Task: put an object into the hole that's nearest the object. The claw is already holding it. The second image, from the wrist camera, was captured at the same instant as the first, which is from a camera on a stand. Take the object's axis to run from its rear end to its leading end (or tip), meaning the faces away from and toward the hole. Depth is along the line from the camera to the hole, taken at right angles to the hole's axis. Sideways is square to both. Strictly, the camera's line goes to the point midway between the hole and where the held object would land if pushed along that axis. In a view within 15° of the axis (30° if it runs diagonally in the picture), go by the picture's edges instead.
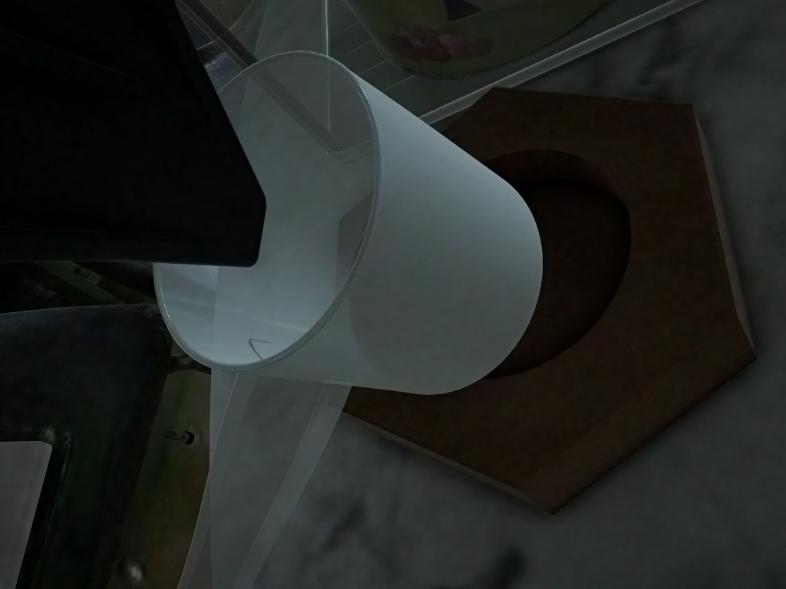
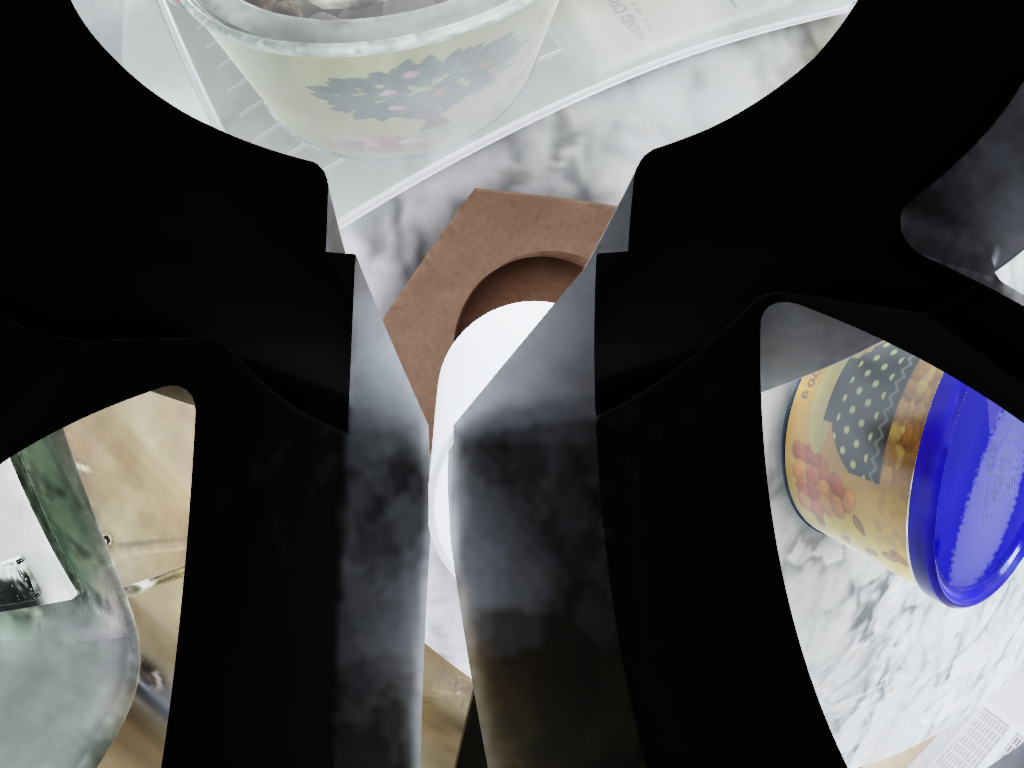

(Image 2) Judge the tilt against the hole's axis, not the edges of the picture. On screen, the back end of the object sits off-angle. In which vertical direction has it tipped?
Down
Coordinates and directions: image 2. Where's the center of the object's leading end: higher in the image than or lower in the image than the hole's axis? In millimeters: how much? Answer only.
lower, 9.1 mm
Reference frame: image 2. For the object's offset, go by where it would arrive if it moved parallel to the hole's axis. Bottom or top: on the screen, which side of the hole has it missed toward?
bottom
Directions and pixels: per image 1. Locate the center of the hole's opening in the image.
(501, 257)
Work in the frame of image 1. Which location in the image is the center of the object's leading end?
(440, 279)
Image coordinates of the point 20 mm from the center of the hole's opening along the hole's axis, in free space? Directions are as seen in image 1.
(455, 203)
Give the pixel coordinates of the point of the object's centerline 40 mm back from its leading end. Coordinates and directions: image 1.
(295, 221)
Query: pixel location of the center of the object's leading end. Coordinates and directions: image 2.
(529, 389)
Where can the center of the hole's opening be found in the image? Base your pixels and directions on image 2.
(551, 349)
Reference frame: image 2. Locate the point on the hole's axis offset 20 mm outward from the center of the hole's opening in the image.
(572, 354)
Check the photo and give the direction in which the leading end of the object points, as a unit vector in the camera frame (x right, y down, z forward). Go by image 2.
[-0.12, -0.37, 0.92]
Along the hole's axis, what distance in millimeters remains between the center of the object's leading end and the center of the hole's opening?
6.2 mm
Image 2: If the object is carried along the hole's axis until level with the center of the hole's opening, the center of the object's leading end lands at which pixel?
(525, 386)
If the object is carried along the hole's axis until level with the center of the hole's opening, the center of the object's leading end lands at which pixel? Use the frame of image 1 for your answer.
(455, 294)
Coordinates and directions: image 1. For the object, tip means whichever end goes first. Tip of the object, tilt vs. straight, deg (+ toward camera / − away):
-7°
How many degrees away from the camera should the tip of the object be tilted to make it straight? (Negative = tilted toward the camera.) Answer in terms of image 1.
-7°
